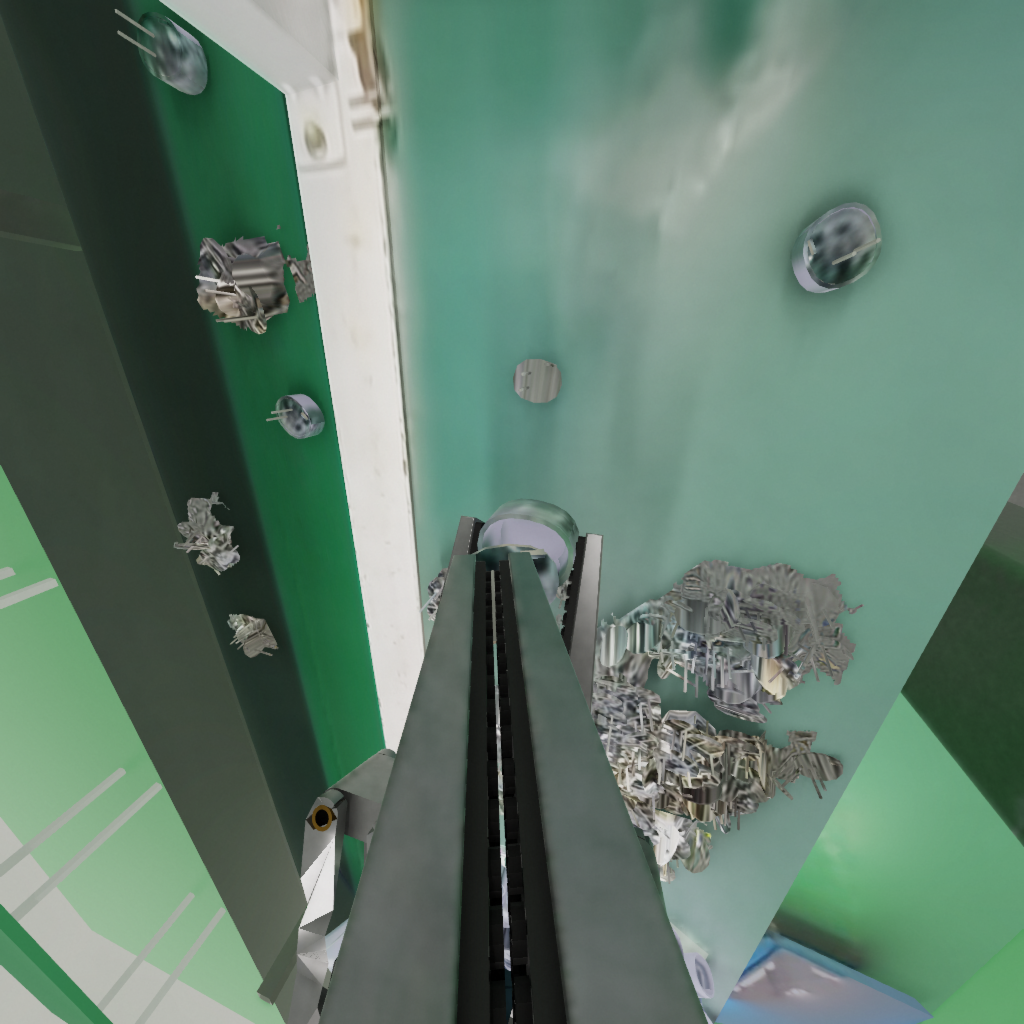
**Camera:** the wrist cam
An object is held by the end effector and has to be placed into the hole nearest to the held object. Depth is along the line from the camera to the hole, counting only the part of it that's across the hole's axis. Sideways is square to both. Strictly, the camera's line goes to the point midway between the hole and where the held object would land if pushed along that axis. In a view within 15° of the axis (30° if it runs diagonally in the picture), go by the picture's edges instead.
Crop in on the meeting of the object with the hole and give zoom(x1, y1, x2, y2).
zoom(430, 470, 600, 640)
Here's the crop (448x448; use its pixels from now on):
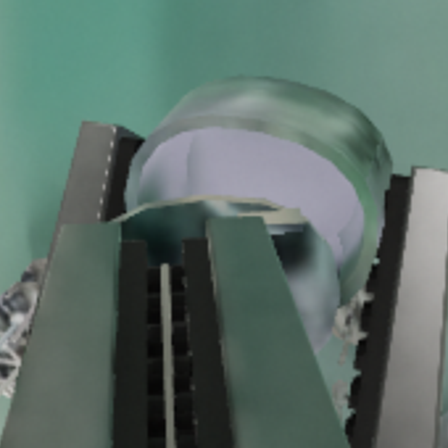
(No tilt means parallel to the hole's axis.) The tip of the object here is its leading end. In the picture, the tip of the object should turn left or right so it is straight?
right
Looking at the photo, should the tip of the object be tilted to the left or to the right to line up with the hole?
To the right.
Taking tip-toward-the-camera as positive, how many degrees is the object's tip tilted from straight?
-10 degrees
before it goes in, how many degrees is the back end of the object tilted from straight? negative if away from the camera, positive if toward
+10°
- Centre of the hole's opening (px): (246, 221)
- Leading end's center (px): (206, 294)
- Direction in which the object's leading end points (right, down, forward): [-0.07, -0.35, 0.94]
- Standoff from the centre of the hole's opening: 14.6 mm
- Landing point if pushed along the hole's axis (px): (246, 220)
